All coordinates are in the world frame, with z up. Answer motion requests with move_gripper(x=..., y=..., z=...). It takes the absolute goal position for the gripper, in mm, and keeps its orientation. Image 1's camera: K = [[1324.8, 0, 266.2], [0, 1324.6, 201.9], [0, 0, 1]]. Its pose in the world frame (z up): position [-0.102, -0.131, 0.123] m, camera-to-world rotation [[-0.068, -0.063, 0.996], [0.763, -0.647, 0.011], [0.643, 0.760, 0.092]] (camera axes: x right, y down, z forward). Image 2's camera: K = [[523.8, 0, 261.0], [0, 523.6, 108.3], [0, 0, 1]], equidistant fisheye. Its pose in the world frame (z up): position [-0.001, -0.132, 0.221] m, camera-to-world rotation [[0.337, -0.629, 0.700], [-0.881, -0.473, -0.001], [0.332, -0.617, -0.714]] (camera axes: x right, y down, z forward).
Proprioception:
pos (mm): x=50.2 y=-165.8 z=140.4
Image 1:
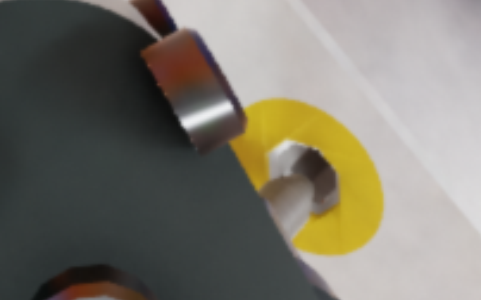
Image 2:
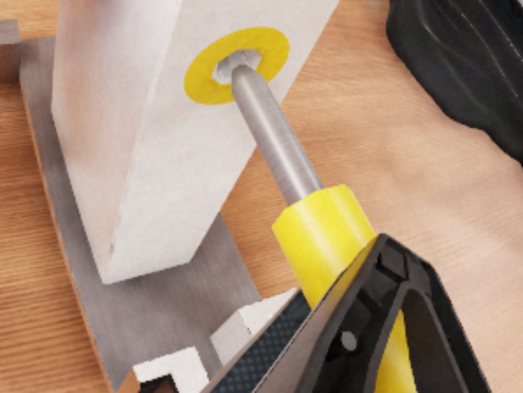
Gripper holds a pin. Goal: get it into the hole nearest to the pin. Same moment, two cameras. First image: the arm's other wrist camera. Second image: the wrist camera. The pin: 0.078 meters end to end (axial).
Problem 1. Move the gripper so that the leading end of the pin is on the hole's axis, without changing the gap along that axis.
move_gripper(x=50.3, y=-165.9, z=139.9)
